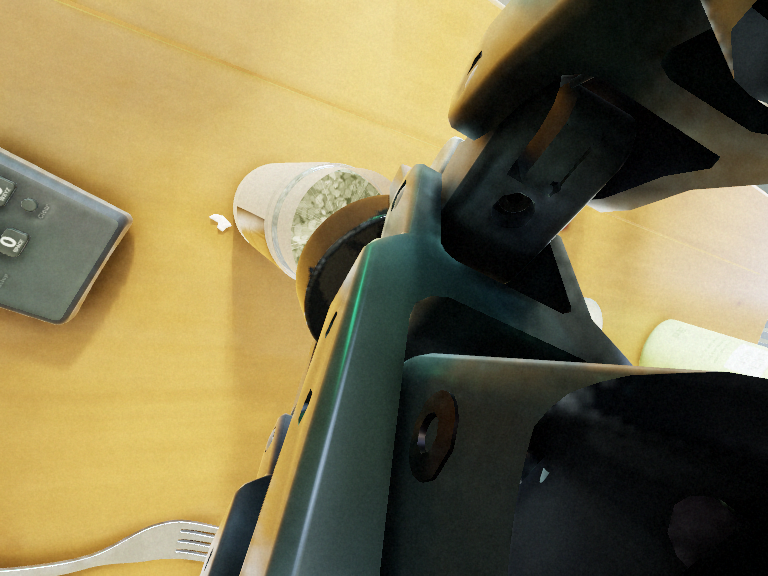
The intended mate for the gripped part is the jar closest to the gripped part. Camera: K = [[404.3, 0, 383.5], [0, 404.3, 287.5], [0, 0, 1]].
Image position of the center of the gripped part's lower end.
[378, 273]

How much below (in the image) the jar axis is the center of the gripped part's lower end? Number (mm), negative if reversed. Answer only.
7.2

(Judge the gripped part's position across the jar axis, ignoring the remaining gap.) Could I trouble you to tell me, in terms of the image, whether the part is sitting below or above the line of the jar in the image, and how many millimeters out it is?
Below, 7.2 mm

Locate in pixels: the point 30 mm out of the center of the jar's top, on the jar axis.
[385, 247]

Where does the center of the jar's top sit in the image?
[340, 231]

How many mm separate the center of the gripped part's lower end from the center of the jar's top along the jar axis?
25.6 mm

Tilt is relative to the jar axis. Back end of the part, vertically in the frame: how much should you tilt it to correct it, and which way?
18°, up

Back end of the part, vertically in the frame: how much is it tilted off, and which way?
18°, down

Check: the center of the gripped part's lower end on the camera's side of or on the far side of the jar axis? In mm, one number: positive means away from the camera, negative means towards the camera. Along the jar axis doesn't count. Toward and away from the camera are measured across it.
3.7

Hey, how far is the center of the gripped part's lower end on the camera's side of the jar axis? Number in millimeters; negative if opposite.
-3.7

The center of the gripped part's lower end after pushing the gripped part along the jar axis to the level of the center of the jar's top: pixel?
[341, 256]
